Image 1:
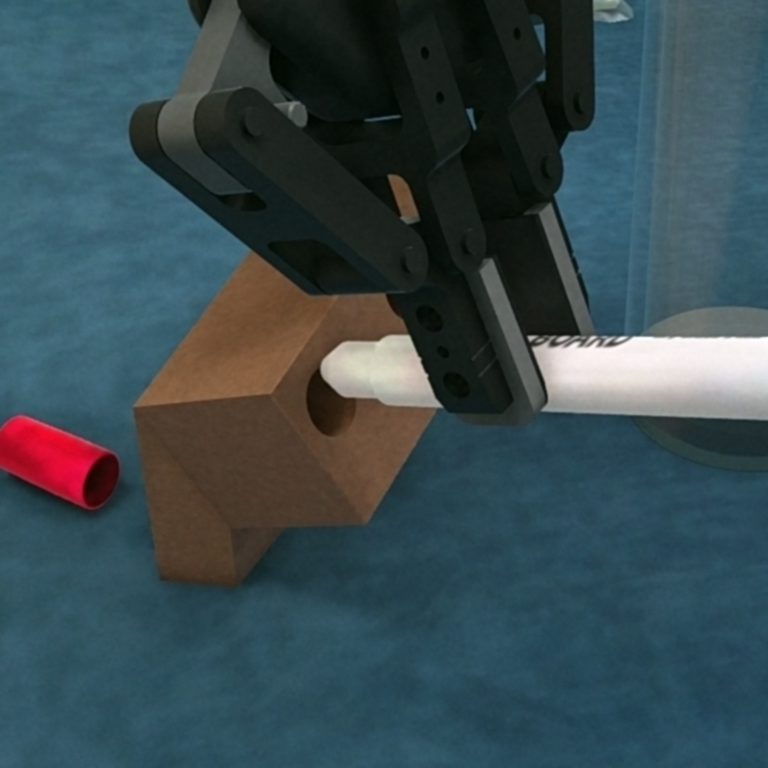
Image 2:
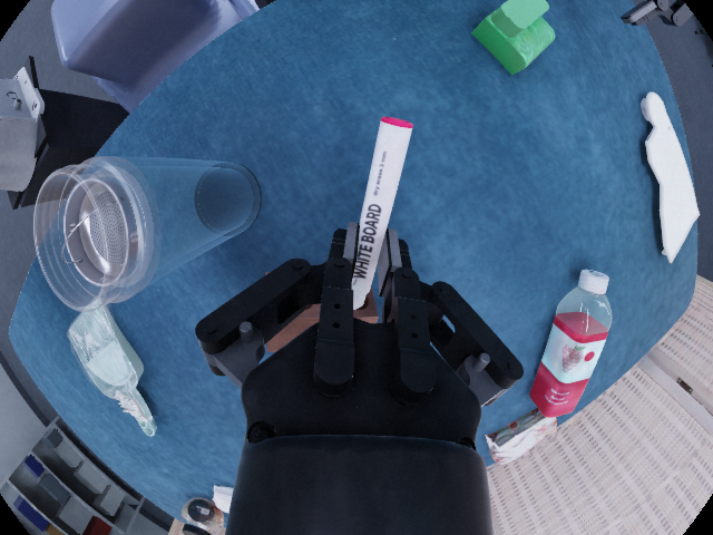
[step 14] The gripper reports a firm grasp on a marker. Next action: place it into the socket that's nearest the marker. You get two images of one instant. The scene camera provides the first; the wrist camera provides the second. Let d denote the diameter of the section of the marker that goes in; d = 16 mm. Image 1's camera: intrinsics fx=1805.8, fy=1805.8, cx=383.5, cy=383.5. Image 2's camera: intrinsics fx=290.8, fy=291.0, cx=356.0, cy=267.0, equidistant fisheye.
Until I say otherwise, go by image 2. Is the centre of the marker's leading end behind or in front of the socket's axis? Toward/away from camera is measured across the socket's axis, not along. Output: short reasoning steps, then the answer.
Image 2: leading end at [353, 306], socket at [357, 300]
Image 1: leading end at [329, 368], socket at [331, 400]
Let g be the gap along the axis, d the offset away from image 2's camera, and s the offset to the right in image 2
s ≈ -1.9 mm
In image 2 it looks -4.8 mm out along the axis: 0.64 g + 0.77 d + 0.01 s = -4.8
In image 1 it looks -7.5 mm across the axis (down is positive): 0.93 d + 0.38 s = -7.5
Solving: g = 1.3 mm, d = -7.3 mm
Final answer: In front
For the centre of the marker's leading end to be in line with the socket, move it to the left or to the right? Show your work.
Leading end at [353, 306], socket at [357, 300]
Gap along the axis ≈ 1.2 mm
Pushed straight in, it lands at [353, 307]
Its miss has a component of 2.6 px to the left
Scale that way ≈ 1.38 px/mm
Offset = 2.6 / 1.38 = 1.9 mm
Final answer: Right
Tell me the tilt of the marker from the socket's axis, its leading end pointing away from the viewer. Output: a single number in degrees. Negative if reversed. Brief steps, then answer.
Leading end at [353, 306]
50 mm back along its center line: [367, 249]
If it were straight, that would be at [365, 254]
The difference has a component of 5.5 px away from the viewer
At about 1.08 px/mm, that's 5.5 / 1.08 = 5.1 mm
Its rear end leans asin(5.1 / 50) = 6° that way, so its leading end points toward the viewer
Final answer: -6
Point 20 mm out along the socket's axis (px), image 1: [394, 394]
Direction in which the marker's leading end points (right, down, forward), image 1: [-0.77, -0.02, 0.64]
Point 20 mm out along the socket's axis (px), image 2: [362, 282]
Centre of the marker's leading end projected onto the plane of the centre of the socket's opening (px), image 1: [325, 369]
